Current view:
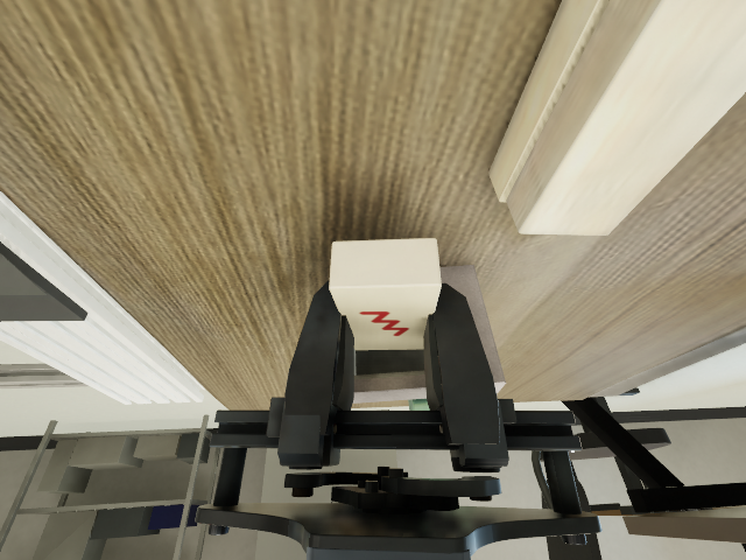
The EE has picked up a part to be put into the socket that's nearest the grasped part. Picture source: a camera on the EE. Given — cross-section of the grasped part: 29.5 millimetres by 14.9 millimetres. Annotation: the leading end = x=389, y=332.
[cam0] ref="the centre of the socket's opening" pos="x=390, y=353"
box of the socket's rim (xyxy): [352, 332, 430, 375]
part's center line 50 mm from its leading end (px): x=386, y=279
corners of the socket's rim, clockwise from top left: x=352, y=338, x=424, y=332, x=430, y=370, x=353, y=375
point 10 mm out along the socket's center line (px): x=389, y=343
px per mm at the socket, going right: 2.4
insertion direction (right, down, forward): [0.07, 0.56, 0.83]
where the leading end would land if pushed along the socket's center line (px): x=389, y=336
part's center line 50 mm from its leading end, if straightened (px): x=384, y=261
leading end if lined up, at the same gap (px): x=389, y=350

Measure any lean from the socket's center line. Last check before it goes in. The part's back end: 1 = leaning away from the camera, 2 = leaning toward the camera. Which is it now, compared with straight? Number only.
2

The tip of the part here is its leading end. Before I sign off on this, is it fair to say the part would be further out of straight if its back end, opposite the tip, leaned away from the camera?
No

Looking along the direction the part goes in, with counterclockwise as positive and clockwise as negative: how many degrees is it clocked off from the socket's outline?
-3.3°

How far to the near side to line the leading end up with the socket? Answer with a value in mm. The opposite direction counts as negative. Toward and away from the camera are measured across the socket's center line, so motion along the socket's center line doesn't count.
8

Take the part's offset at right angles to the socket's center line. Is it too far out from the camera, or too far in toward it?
Too far out from the camera, 8 mm.
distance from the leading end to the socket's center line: 8 mm
